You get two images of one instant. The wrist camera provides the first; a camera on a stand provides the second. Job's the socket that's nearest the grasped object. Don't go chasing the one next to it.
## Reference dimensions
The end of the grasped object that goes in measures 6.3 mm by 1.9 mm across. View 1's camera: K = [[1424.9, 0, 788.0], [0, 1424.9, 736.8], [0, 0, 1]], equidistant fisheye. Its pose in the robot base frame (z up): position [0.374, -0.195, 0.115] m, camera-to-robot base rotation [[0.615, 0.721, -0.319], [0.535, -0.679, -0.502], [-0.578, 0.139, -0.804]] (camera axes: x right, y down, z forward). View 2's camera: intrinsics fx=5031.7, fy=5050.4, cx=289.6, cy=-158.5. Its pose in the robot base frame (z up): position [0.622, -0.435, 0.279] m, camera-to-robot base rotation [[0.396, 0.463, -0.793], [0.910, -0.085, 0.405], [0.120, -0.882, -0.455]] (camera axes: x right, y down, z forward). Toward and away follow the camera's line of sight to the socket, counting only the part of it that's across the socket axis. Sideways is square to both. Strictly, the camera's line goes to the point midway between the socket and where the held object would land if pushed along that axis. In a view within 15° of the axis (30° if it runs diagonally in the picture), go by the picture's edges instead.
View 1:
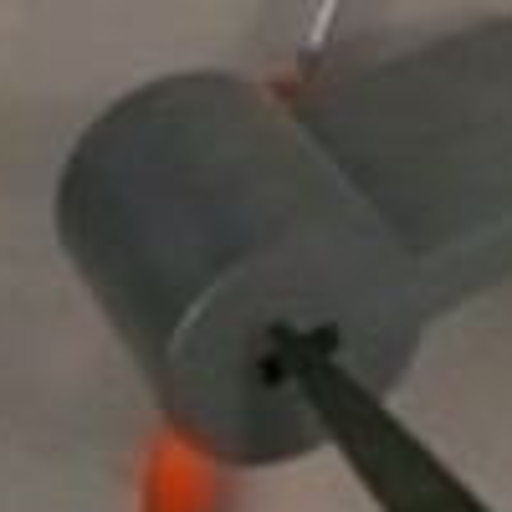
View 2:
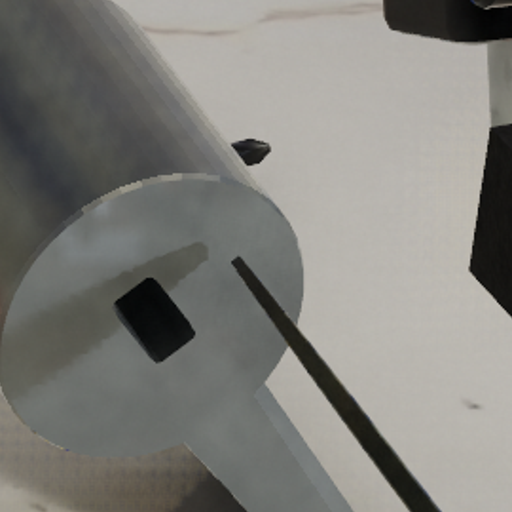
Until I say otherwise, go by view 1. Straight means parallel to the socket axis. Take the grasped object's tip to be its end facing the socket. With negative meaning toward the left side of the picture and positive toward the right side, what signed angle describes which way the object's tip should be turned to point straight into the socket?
+3°
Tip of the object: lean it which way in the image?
Right
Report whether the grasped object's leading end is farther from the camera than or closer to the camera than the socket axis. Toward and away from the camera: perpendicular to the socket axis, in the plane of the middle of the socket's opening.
closer
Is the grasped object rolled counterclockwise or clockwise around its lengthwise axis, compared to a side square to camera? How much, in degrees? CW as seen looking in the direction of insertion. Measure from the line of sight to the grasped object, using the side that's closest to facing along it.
Hard to tell from this view: probably between 27° clockwise and 3° counterclockwise. A closer look or another angle would help.
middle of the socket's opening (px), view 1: x=300, y=354
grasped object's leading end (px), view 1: x=273, y=326
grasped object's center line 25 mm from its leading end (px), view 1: x=408, y=484
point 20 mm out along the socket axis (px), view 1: x=391, y=476
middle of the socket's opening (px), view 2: x=154, y=320
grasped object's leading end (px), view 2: x=238, y=262
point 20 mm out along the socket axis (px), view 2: x=238, y=442
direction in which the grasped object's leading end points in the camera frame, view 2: [-0.42, -0.49, 0.76]
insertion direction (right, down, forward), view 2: [-0.40, -0.46, 0.79]
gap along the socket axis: 4.0 mm
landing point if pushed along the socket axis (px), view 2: x=221, y=239
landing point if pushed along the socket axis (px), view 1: x=257, y=303
